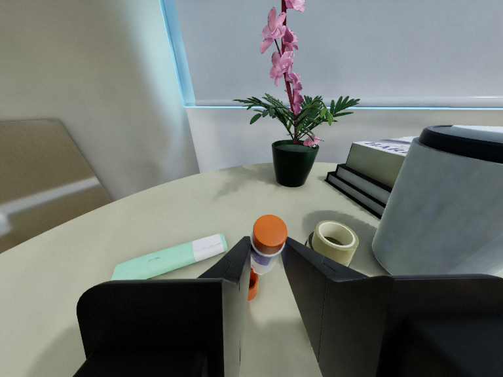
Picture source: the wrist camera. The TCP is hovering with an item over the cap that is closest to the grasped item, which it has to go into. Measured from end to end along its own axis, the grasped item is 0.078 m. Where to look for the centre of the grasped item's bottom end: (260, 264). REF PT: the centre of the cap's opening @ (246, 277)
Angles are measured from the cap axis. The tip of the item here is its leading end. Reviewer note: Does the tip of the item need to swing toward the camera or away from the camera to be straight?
The tip needs to swing 21° toward the camera.
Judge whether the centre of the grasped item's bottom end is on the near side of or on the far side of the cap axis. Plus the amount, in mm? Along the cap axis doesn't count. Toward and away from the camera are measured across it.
7.5 mm to the far side
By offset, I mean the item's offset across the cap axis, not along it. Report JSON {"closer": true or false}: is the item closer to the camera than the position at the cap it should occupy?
{"closer": false}
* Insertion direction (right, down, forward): [0.01, 0.86, 0.51]
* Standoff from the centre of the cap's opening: 7.9 mm
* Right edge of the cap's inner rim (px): (256, 277)
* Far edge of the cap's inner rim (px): (246, 268)
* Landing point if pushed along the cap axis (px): (260, 269)
